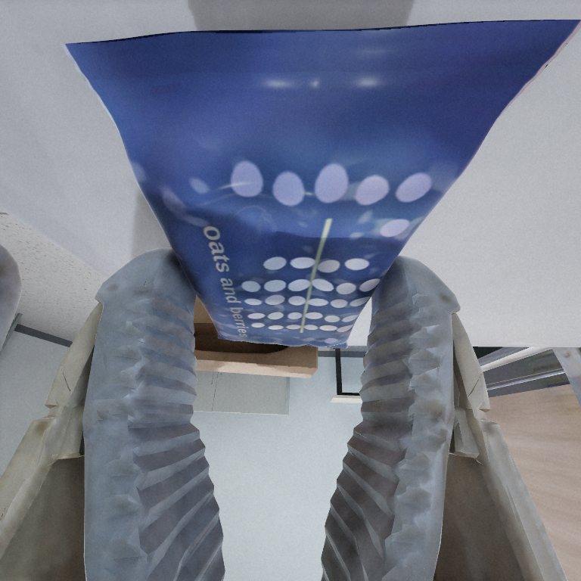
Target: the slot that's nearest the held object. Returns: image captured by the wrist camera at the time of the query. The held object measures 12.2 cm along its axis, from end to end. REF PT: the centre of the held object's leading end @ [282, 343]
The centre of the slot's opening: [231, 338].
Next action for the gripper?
Swing the held object's back end 4° towards the camera, pivoting on its leading end. Shift the held object 25.1 mm left and 11.9 mm away from the camera. Then guide it straight in.
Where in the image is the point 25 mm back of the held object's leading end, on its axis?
[283, 324]
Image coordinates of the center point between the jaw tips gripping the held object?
[286, 257]
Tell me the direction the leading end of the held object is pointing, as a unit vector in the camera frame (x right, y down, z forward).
[-0.04, 0.51, 0.86]
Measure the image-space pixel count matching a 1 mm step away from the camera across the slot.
1.8
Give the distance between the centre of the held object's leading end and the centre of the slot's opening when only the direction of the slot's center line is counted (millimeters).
5.0
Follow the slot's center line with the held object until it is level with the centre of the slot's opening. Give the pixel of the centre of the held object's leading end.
[282, 346]
